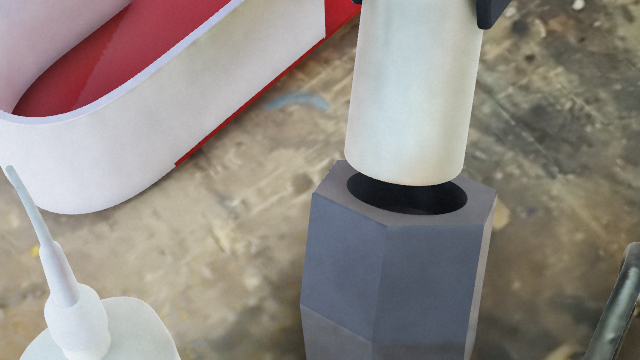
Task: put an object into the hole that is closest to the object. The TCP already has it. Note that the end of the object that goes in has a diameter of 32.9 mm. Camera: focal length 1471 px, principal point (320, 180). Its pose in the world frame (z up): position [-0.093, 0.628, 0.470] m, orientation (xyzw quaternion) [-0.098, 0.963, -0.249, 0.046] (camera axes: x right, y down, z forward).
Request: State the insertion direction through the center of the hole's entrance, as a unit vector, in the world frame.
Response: [0.00, 0.64, -0.77]
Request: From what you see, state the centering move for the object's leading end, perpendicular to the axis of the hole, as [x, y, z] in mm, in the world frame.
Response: [-2.2, 0.4, 0.3]
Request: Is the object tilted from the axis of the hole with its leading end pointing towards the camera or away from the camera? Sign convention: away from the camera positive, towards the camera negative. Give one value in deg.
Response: 1.1
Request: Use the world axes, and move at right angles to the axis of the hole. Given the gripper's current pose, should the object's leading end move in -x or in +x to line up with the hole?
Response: -x
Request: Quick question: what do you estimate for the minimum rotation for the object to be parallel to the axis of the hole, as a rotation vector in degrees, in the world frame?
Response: [1, 0, 0]
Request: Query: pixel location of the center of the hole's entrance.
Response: (407, 190)
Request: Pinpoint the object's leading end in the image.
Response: (402, 164)
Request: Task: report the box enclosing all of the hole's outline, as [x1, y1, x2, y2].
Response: [346, 168, 467, 215]
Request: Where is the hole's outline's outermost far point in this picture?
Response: (409, 169)
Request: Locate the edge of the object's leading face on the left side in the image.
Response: (344, 156)
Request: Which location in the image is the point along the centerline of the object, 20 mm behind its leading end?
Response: (411, 96)
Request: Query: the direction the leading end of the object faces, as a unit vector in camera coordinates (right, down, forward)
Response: [-0.10, 0.92, 0.38]
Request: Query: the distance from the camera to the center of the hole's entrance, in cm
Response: 40.9 cm
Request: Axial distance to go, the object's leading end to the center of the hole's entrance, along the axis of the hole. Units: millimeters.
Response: 7 mm
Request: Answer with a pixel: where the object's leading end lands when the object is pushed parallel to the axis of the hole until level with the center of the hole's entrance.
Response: (399, 188)
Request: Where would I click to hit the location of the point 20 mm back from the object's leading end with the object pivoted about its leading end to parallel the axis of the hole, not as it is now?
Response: (411, 96)
